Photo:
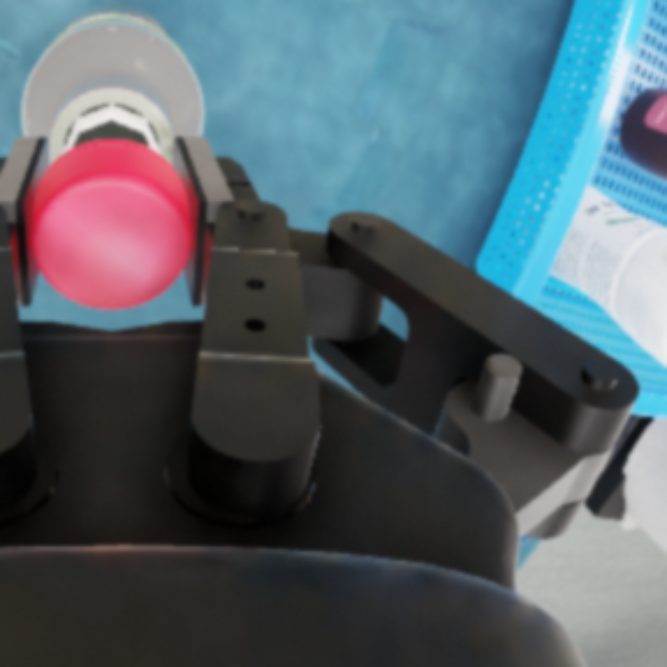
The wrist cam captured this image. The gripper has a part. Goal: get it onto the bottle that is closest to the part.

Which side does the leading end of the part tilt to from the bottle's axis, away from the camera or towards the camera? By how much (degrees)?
8 degrees towards
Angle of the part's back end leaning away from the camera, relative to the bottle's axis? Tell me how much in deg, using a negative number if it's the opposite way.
8
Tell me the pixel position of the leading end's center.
(111, 209)
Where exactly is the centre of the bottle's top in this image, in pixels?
(111, 164)
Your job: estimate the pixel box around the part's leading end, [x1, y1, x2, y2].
[35, 137, 187, 274]
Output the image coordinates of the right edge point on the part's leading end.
(187, 210)
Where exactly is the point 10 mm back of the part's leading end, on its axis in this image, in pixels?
(111, 233)
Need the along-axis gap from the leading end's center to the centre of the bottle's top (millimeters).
31.9
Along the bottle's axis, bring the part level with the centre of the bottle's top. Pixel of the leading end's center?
(112, 167)
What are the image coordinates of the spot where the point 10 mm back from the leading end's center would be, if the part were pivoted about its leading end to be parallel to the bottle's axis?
(110, 226)
